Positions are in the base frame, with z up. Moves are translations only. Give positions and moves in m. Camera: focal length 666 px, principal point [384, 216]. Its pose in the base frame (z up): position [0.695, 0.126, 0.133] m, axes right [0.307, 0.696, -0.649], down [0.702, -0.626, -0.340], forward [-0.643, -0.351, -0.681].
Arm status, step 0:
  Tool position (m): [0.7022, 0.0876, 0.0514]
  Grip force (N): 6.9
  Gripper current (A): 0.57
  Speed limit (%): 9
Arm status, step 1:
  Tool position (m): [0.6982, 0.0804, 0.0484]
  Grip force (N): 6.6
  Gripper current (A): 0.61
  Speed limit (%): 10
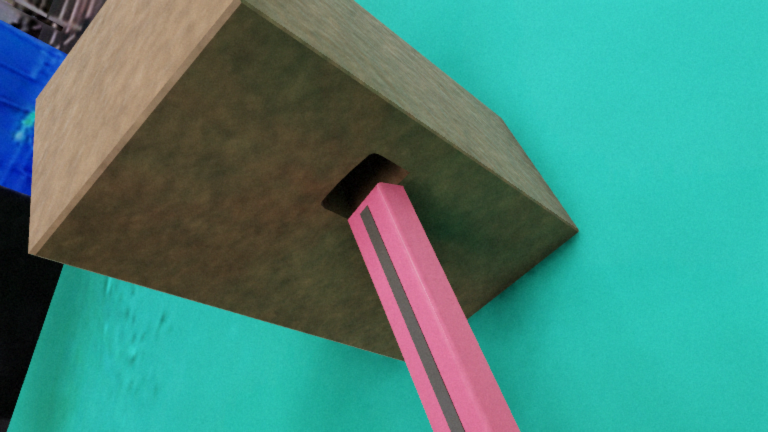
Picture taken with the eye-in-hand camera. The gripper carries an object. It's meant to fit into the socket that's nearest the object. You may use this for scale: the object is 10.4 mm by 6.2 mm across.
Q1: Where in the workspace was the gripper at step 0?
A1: [0.7022, 0.0876, 0.0514]

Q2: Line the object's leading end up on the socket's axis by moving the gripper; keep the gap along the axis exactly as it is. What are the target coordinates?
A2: [0.6982, 0.0806, 0.0501]
